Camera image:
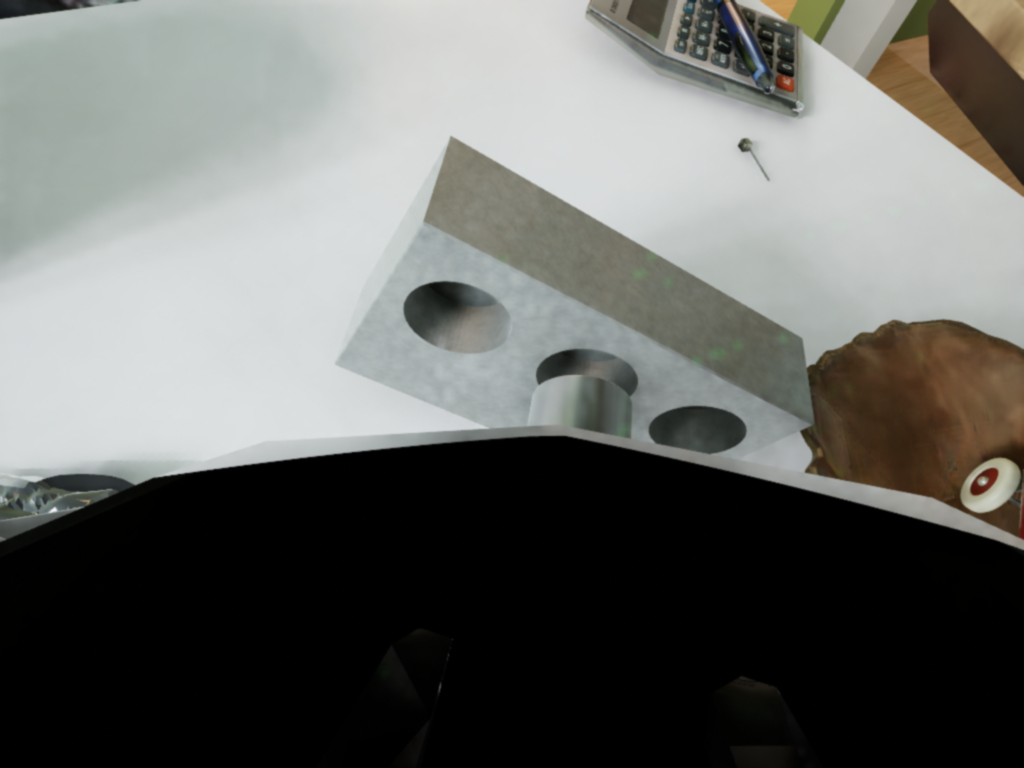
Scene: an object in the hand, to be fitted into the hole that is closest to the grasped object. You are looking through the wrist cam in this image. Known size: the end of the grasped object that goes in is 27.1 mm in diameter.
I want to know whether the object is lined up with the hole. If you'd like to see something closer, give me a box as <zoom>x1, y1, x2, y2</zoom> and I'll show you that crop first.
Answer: <zoom>470, 240, 690, 460</zoom>
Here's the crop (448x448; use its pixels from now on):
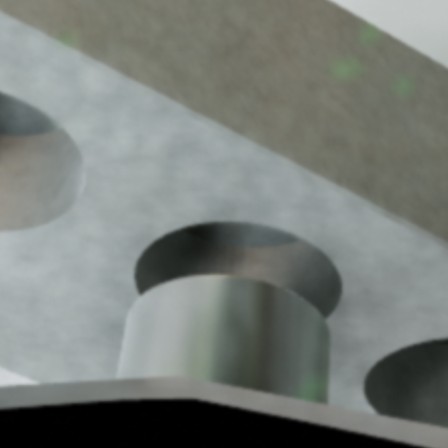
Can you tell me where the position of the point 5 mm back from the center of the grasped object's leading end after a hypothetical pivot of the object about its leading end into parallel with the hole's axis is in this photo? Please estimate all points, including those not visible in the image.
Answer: (224, 361)
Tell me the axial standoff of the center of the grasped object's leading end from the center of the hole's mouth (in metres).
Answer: 0.012 m
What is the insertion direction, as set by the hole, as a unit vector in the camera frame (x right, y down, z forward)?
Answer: [0.14, -0.82, 0.56]
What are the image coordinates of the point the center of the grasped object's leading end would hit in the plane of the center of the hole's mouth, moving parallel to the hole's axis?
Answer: (235, 253)
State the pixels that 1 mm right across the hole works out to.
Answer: 7.1
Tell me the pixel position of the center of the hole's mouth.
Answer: (236, 285)
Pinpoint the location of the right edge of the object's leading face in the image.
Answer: (330, 339)
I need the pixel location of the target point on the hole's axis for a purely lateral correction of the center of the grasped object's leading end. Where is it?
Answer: (230, 359)
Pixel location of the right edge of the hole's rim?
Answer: (341, 295)
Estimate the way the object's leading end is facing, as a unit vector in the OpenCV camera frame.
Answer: [0.15, -0.83, 0.53]
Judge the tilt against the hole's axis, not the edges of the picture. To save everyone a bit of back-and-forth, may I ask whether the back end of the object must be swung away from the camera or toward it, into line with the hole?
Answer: Toward
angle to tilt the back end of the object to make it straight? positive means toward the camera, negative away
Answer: +2°
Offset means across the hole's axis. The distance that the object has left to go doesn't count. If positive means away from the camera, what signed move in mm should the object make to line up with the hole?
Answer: +8 mm
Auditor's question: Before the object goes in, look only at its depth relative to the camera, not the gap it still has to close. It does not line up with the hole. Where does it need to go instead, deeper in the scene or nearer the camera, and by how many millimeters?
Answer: Deeper in the scene, 8 mm
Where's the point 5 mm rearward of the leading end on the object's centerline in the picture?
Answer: (224, 361)
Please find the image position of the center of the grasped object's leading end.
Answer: (228, 328)
